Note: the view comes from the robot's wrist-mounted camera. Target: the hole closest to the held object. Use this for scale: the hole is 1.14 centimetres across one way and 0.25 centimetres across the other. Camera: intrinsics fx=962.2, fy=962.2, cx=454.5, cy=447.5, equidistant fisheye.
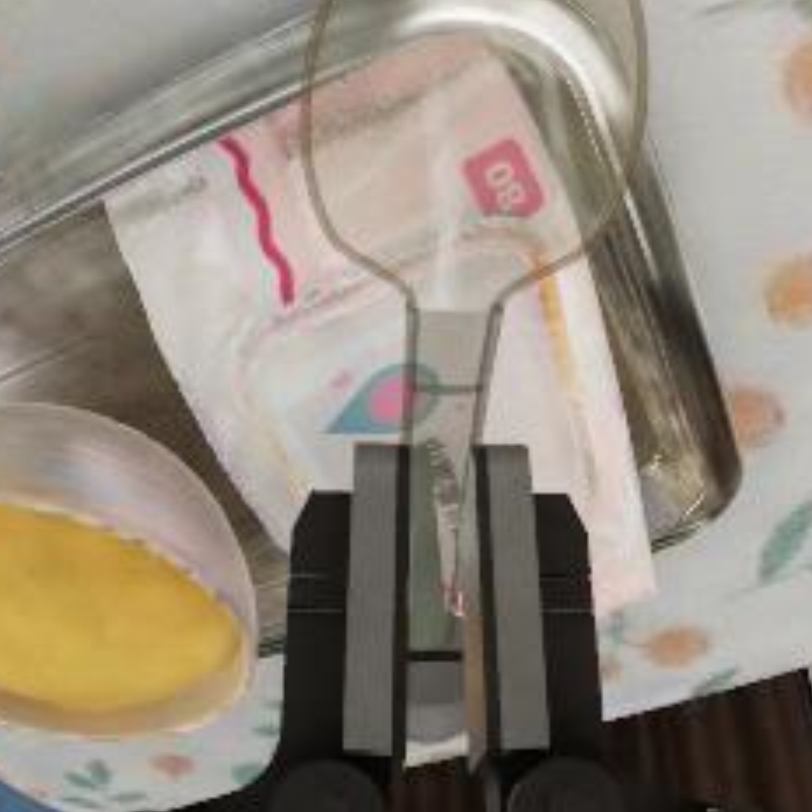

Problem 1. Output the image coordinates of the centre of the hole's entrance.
(431, 655)

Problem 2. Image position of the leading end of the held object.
(419, 648)

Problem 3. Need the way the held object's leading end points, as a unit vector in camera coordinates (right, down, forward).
[-0.07, 0.58, 0.81]

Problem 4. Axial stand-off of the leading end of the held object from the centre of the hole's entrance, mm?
1.6 mm

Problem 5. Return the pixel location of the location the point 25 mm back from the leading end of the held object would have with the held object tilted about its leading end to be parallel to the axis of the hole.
(427, 565)

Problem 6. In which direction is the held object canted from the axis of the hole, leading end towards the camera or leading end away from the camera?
Away

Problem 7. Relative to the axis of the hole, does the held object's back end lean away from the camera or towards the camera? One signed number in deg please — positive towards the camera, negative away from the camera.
7

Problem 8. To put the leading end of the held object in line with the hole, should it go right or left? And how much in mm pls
2.1 mm right

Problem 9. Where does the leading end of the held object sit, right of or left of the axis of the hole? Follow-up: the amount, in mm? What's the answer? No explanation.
2.1 mm left

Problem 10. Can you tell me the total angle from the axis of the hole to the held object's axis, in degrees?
7
